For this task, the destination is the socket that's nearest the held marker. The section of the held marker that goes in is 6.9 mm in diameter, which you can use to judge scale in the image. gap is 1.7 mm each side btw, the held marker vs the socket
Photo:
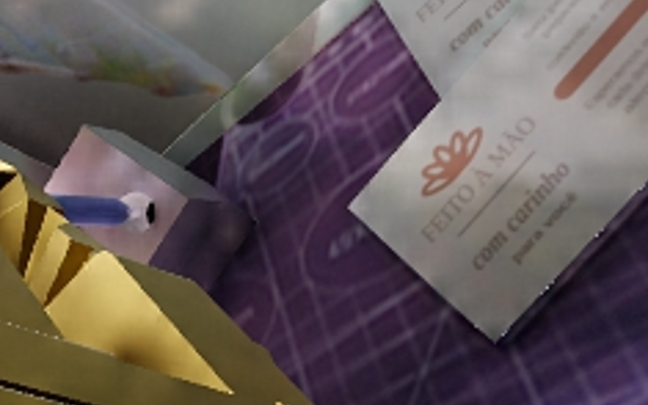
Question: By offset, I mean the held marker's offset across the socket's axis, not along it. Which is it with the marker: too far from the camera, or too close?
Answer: Too close to the camera, 1.6 mm.
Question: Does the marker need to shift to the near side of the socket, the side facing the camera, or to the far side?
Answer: far
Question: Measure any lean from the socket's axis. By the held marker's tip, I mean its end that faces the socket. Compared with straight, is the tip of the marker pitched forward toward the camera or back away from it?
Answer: The tip is pitched forward toward the camera.
